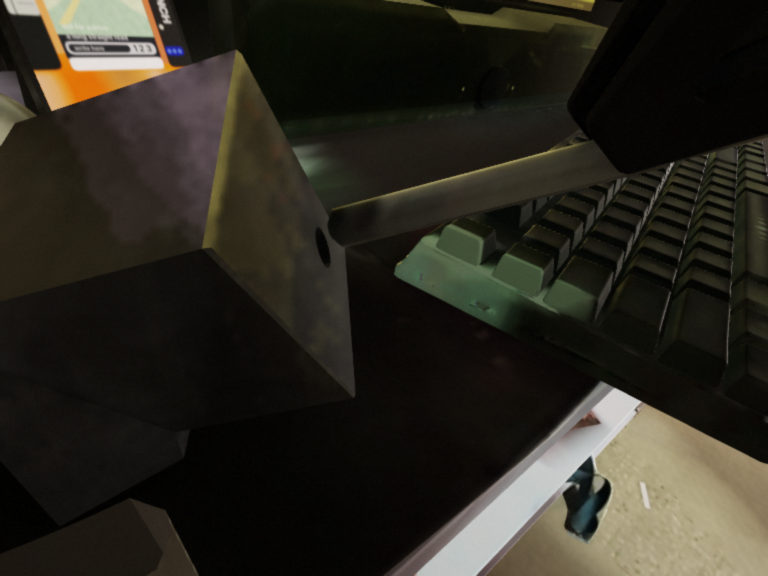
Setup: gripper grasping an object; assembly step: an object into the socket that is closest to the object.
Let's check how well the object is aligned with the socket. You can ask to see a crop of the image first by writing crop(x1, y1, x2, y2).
crop(250, 120, 450, 320)
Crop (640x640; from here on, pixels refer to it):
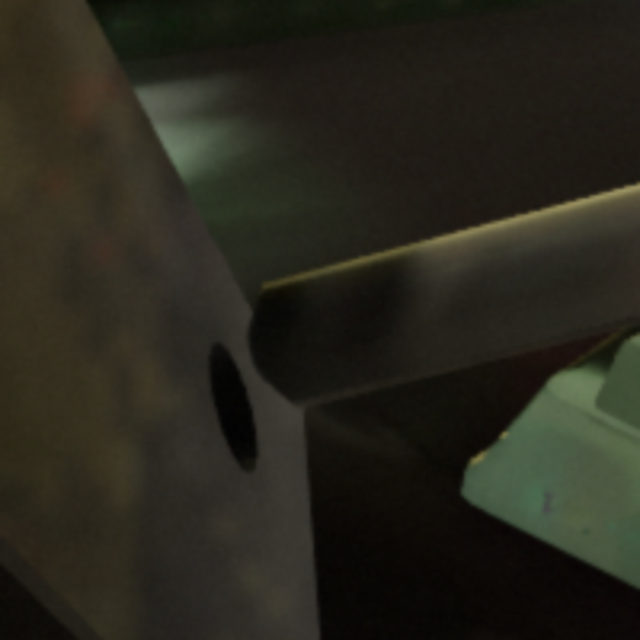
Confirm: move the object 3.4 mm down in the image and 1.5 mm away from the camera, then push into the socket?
Yes. It's already straight, so go ahead.
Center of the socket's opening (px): (234, 408)
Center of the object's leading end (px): (256, 352)
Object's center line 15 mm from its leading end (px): (460, 300)
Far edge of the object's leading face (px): (269, 350)
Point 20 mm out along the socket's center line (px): (500, 341)
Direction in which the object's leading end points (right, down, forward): [-0.96, 0.22, 0.15]
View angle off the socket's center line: 75 deg
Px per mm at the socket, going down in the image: 13.8
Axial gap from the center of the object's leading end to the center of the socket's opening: 3.1 mm
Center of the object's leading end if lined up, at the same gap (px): (273, 398)
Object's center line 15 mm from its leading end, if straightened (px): (460, 300)
